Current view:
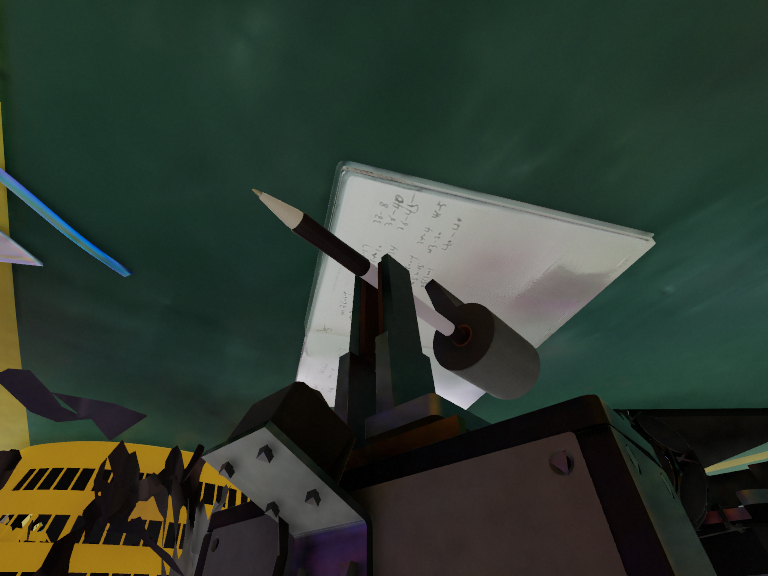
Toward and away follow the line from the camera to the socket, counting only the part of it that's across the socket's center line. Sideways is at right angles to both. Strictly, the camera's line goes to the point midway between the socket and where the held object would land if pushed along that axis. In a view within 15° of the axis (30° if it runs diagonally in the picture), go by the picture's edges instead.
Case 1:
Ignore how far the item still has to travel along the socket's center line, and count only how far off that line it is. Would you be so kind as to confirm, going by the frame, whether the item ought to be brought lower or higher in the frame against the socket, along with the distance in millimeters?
Higher, 1.5 mm
